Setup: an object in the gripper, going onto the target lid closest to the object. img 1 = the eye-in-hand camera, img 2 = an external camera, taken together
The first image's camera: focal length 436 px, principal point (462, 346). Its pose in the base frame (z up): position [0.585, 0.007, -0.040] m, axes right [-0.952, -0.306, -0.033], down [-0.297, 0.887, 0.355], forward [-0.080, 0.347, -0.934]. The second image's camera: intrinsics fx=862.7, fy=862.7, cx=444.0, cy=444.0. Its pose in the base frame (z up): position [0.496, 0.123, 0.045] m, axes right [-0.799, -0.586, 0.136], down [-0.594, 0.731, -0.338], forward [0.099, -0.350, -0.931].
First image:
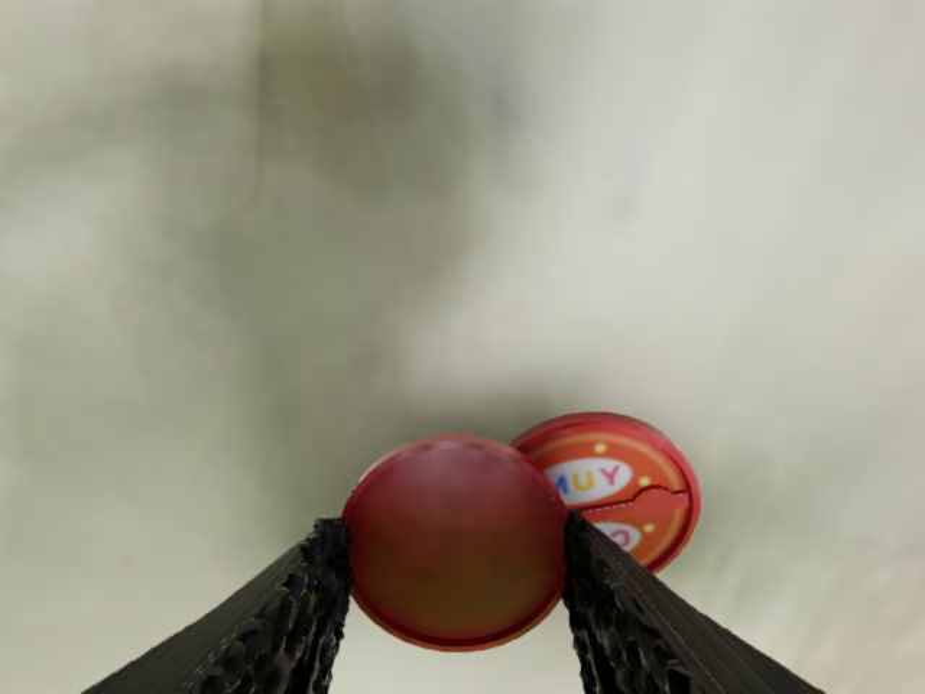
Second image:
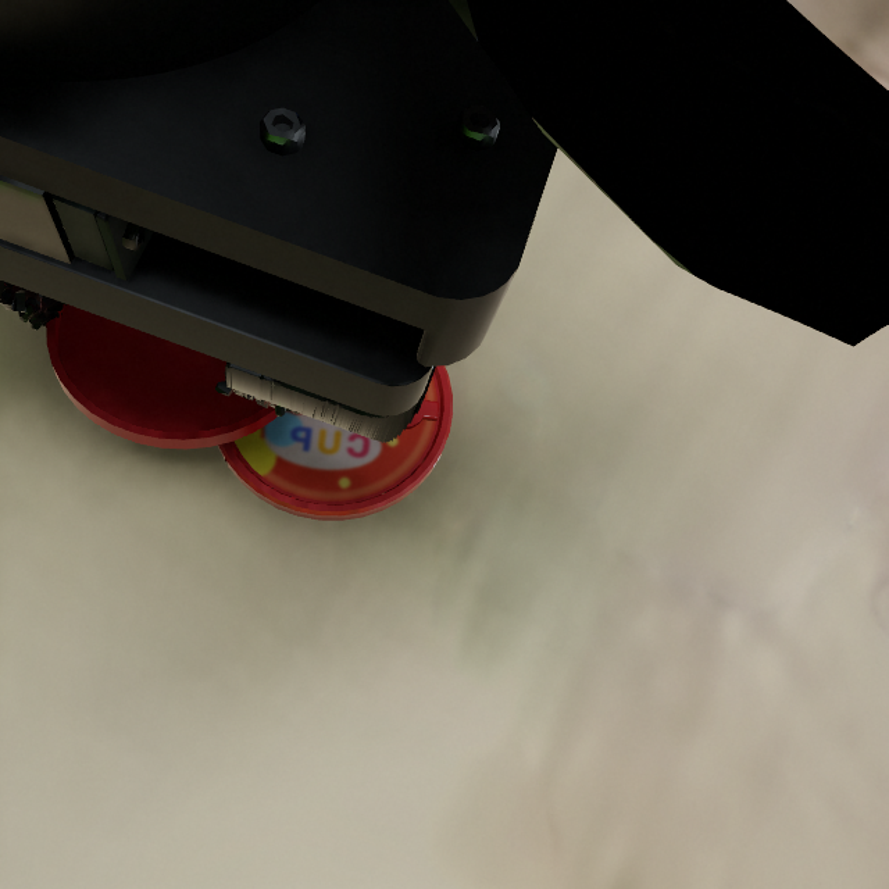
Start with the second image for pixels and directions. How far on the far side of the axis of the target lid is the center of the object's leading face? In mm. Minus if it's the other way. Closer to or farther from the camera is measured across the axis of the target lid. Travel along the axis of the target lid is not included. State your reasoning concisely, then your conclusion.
The second image: leading end at (187, 339), target lid at (333, 397)
The first image: leading end at (455, 539), target lid at (589, 517)
Let g be the gap along the axis, d the offset away from the second image's camera, and s the offset to the right in the second image
s ≈ -27.1 mm
In the second image it looks 10.2 mm out along the axis: 0.39 g + 0.9 d + 0.18 s = 10.2
In the first image it looks -2.4 mm out along the axis: 0.69 g - 0.71 d - 0.12 s = -2.4
Solving: g = 6.3 mm, d = 14.0 mm
So: 14.0

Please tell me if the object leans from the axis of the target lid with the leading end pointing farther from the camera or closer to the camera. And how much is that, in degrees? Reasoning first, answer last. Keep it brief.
If it were straight, the object would be seen about 28° from end-on
It's seen about 35° from end-on
Its rear end leans 35 - 28 = 7° farther from the camera, so its leading end points closer to the camera
So: 7 deg closer

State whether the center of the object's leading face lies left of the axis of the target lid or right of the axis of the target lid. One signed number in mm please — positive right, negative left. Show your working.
Leading end at (187, 339), target lid at (333, 397)
Gap along the axis ≈ 6.2 mm
Pushed straight on, it lands at (191, 352)
Its miss has a component of 134.4 px left
Scale that way ≈ 4.97 px/mm
Offset = 134.4 / 4.97 = 27.0 mm
So: -27.0

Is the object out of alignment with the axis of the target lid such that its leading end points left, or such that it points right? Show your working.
Leading end at (187, 339)
10 mm back along its center line: (183, 308)
If it were straight, that would be at (179, 315)
The difference has a component of 4.9 px right
At about 5.52 px/mm, that's 4.9 / 5.52 = 0.9 mm
Its rear end leans asin(0.9 / 10) = 5° that way, so its leading end points left
So: Left

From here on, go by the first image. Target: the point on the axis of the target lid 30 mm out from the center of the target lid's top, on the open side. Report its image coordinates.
(633, 648)

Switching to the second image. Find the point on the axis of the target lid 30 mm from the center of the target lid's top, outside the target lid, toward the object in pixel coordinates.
(336, 330)

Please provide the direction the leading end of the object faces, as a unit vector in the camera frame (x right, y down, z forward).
[-0.19, 0.47, 0.86]

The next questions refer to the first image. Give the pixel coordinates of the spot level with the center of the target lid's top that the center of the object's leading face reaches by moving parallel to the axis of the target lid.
(457, 519)

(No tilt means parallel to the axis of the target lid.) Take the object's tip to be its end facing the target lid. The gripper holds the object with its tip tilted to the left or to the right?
The tip is tilted to the left.

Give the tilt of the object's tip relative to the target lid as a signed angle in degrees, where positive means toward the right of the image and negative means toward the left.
-2°
